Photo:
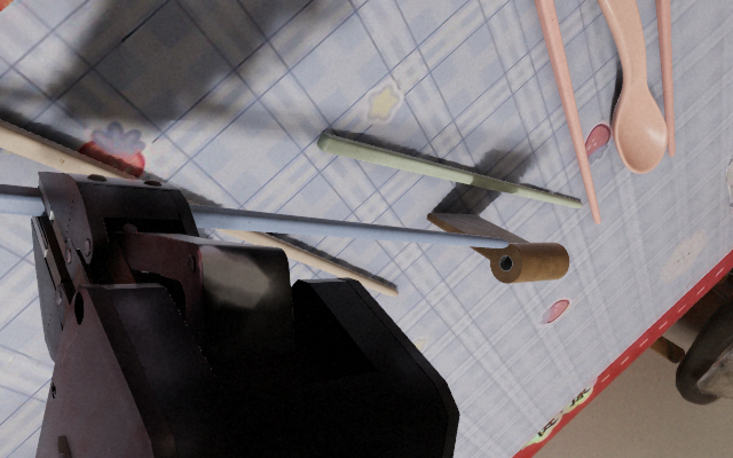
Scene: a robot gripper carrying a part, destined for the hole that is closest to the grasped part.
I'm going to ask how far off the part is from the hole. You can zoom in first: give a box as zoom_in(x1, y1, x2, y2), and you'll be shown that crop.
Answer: zoom_in(430, 200, 550, 320)
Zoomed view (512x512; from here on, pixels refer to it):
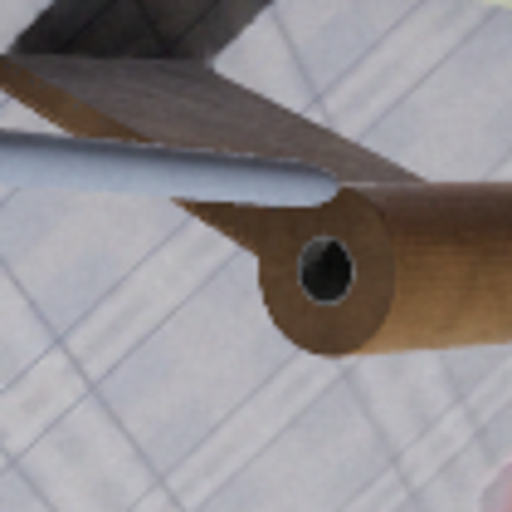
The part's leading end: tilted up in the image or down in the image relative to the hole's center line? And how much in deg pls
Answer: Down, 4°
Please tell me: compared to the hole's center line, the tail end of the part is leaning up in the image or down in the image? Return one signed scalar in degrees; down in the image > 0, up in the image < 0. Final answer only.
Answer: -4
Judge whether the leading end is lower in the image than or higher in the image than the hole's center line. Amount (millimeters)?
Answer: Higher, 9.4 mm
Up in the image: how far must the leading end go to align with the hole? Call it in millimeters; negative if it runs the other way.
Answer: -9.4
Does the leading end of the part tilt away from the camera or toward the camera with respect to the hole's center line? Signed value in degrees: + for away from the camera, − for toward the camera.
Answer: -4
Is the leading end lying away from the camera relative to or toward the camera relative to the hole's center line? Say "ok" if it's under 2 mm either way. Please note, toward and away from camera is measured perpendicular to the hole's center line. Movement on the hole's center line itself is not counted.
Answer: Toward
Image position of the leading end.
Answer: (336, 186)
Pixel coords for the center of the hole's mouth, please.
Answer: (325, 270)
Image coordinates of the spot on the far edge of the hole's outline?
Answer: (299, 271)
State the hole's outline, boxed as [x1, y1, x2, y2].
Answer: [299, 238, 351, 302]
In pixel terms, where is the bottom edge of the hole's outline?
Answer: (326, 302)
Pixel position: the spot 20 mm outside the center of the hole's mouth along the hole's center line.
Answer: (211, 276)
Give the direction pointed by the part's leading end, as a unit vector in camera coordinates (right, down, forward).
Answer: [0.81, 0.07, 0.59]
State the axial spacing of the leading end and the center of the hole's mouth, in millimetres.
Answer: 0.9 mm
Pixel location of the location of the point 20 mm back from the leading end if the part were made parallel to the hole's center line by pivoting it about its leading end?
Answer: (221, 188)
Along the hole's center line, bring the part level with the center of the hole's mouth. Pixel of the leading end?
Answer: (341, 186)
